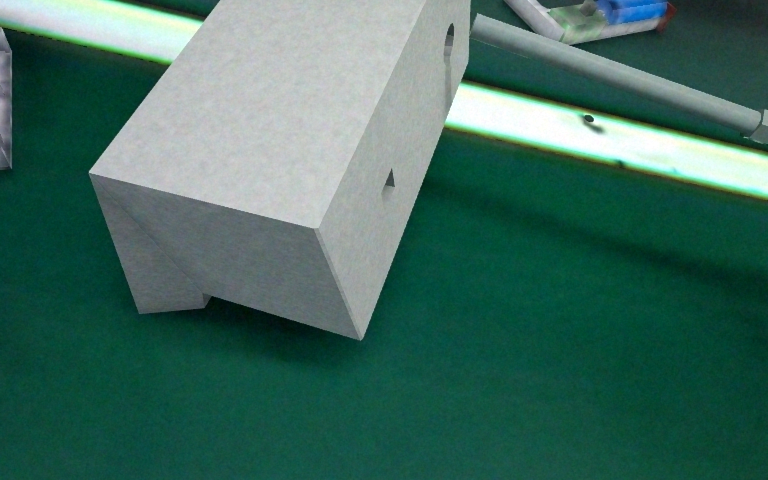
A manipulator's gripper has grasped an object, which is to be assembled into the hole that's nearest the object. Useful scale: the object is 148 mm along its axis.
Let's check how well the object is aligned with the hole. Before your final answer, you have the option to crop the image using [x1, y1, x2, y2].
[420, 0, 600, 180]
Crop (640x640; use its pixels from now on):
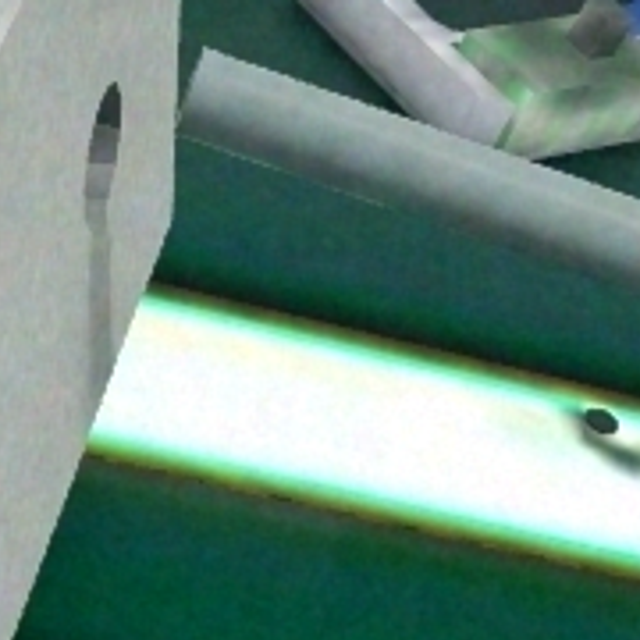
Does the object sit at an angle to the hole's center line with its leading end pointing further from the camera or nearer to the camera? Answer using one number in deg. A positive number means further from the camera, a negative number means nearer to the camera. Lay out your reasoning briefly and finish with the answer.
If it were straight, the object would be seen about 80° from end-on
It's seen about 93° from end-on
Its tail end leans 93 - 80 = 13° further from the camera, so its leading end points nearer to the camera
=> -13
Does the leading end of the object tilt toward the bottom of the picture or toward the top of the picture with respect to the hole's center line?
up
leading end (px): (188, 90)
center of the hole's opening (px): (102, 157)
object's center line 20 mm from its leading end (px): (414, 170)
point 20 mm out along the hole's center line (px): (334, 188)
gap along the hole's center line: 6.9 mm
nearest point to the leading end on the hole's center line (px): (180, 167)
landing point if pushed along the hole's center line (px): (108, 80)
